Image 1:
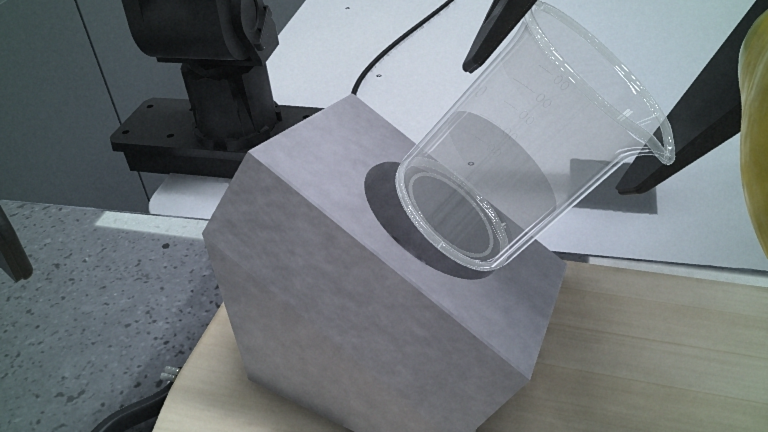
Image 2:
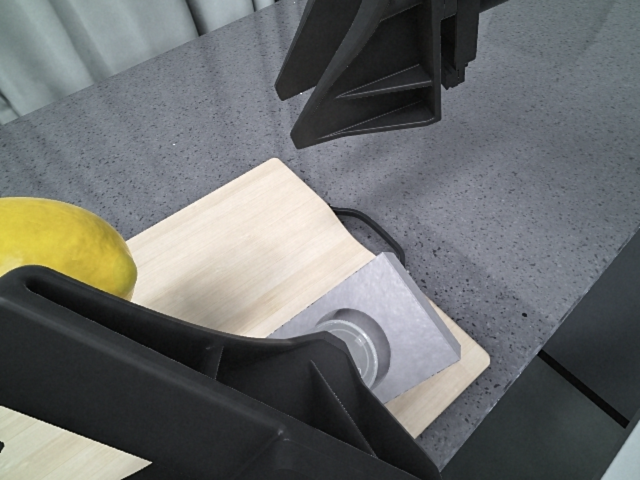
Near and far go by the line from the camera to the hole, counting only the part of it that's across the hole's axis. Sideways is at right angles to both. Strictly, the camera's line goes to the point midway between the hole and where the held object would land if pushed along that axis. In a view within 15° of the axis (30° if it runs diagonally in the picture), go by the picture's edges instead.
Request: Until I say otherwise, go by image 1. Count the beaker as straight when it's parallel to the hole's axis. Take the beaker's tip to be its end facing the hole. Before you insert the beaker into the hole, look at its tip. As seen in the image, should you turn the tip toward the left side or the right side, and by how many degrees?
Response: The right side, 6 degrees
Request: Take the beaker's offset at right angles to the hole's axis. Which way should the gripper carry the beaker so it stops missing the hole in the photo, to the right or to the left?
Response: It should carry it to the left.
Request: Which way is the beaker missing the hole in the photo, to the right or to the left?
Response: It's missing it to the right.
